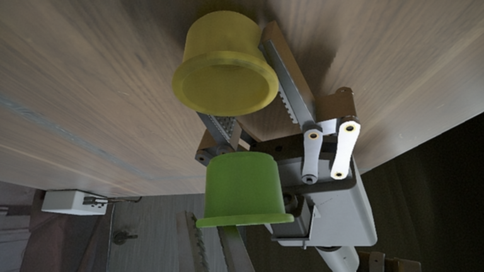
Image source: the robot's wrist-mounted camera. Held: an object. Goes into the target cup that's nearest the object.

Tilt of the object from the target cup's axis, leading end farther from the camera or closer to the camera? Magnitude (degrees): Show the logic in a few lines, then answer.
If it were straight, the object would be seen about 74° from end-on
It's seen about 75° from end-on
Its tail end leans 75 - 74 = 1° farther from the camera, so its leading end points closer to the camera
Answer: Closer, 1°
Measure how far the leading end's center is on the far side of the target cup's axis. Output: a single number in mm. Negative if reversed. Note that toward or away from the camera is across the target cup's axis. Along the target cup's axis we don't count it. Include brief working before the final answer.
Leading end at (241, 160), target cup at (225, 93)
Gap along the axis ≈ 29.9 mm
Pushed straight in, it lands at (239, 114)
Its miss has a component of 21.5 px farther from the camera
Scale that way ≈ 0.87 px/mm
Offset = 21.5 / 0.87 = 24.7 mm
Answer: 24.7
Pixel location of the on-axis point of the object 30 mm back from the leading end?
(244, 216)
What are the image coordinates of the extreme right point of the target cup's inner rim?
(269, 91)
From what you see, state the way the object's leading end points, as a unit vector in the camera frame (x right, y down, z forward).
[-0.06, -0.93, 0.36]
